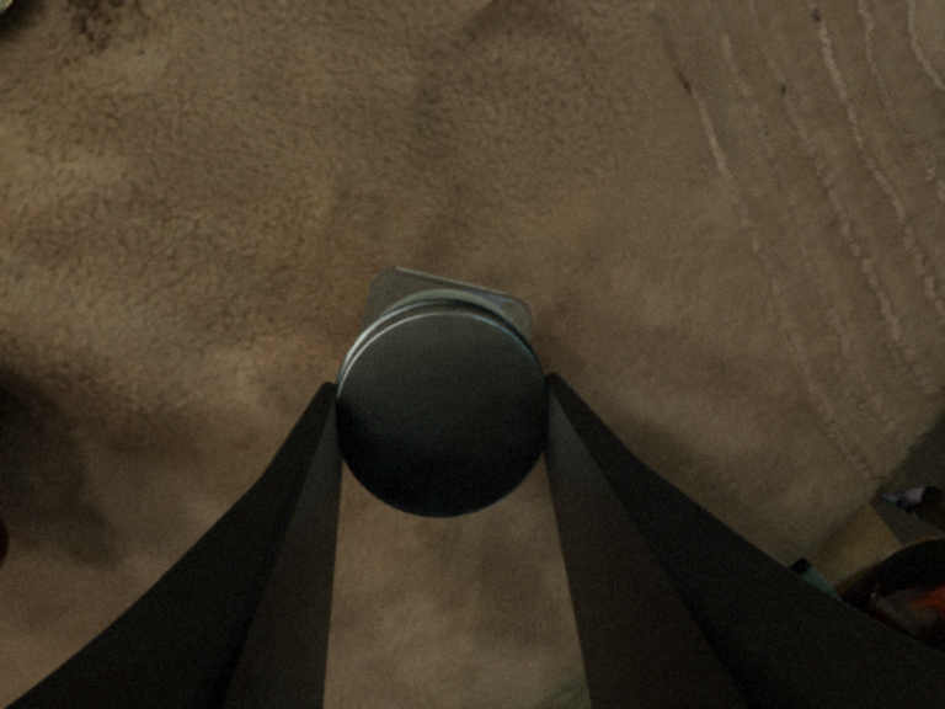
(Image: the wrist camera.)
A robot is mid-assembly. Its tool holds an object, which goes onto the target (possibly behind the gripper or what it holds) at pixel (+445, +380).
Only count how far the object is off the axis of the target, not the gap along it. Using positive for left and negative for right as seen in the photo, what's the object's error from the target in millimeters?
+1.1 mm
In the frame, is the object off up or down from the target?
down
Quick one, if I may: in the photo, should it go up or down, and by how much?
Up, 3.9 mm
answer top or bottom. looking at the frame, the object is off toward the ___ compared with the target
bottom
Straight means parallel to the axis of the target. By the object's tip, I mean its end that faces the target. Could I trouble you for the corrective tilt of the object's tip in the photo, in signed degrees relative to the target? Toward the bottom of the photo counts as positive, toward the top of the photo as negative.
+5°
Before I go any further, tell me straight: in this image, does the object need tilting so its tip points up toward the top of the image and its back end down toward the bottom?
No
